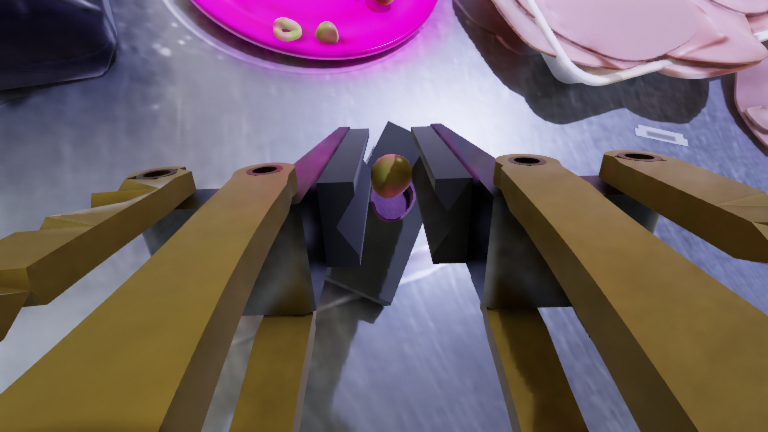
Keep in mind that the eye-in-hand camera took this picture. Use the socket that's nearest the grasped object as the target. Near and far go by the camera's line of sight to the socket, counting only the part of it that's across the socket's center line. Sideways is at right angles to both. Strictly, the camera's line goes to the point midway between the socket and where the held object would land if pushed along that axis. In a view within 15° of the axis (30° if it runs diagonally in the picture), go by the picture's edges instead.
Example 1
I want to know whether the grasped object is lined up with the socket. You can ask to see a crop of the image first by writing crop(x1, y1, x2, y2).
crop(310, 120, 430, 240)
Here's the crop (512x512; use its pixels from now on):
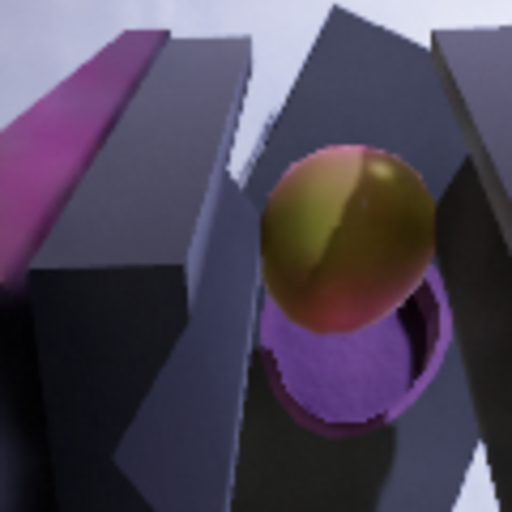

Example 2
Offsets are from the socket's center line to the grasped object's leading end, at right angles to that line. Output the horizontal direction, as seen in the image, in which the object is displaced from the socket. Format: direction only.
left

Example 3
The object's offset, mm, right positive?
-5.0 mm

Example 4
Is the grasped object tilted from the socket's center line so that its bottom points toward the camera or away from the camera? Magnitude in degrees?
Toward, 8.1 degrees

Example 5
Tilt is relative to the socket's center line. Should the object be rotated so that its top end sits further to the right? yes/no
yes

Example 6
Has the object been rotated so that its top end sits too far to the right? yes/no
no

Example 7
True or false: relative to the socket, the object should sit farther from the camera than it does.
True

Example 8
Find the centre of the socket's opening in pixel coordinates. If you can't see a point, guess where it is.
[357, 333]

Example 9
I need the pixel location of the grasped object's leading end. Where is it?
[343, 255]

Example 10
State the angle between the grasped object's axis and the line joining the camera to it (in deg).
33.9 degrees

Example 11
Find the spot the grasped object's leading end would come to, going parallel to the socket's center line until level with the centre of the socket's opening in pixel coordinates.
[307, 332]

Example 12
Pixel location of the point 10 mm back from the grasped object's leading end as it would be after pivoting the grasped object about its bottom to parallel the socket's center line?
[363, 212]
